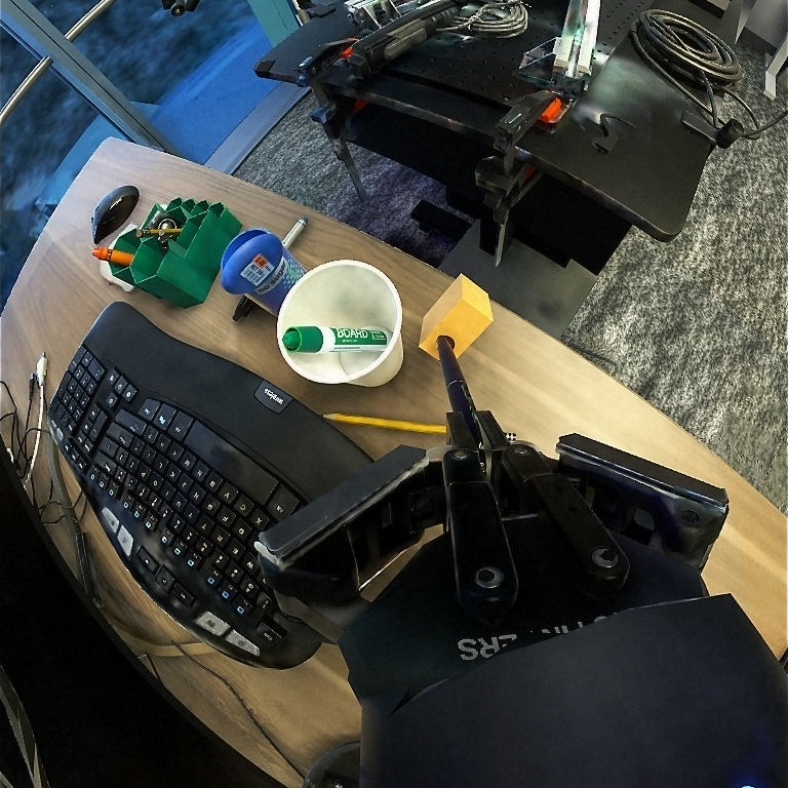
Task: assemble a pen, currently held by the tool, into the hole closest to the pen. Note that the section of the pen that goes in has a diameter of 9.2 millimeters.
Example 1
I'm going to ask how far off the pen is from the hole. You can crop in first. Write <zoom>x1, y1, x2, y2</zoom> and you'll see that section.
<zoom>380, 280, 490, 390</zoom>
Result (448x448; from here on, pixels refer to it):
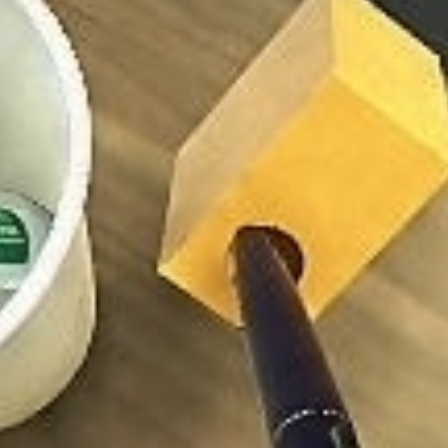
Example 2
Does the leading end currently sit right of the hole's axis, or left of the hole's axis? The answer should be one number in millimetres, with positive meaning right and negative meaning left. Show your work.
Leading end at [249, 238], hole at [264, 262]
Gap along the axis ≈ 7.0 mm
Pushed straight in, it lands at [250, 218]
Its miss has a component of 16.5 px left
Scale that way ≈ 5.94 px/mm
Offset = 16.5 / 5.94 = 2.8 mm
So: -2.8
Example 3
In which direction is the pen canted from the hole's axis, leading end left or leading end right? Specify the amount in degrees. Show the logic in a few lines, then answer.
Leading end at [249, 238]
50 mm back along its center line: [291, 373]
If it were straight, that would be at [236, 412]
The difference has a component of 52.2 px right
At about 7.34 px/mm, that's 52.2 / 7.34 = 7.1 mm
Its tail end leans asin(7.1 / 50) = 8° that way, so its leading end points left
So: 8° left
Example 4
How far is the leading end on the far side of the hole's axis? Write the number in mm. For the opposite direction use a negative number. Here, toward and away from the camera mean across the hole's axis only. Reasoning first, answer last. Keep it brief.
Leading end at [249, 238], hole at [264, 262]
Gap along the axis ≈ 7.0 mm
Pushed straight in, it lands at [250, 218]
Its miss has a component of 42.5 px closer to the camera
Scale that way ≈ 5.27 px/mm
Offset = 42.5 / 5.27 = 8.1 mm
So: -8.1
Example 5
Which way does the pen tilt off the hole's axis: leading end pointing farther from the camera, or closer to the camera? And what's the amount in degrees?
7° farther
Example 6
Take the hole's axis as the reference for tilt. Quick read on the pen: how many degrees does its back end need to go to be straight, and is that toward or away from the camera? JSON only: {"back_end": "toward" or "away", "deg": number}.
{"back_end": "away", "deg": 7}
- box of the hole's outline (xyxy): [224, 226, 304, 297]
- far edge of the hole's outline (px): [262, 297]
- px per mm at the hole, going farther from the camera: 5.2
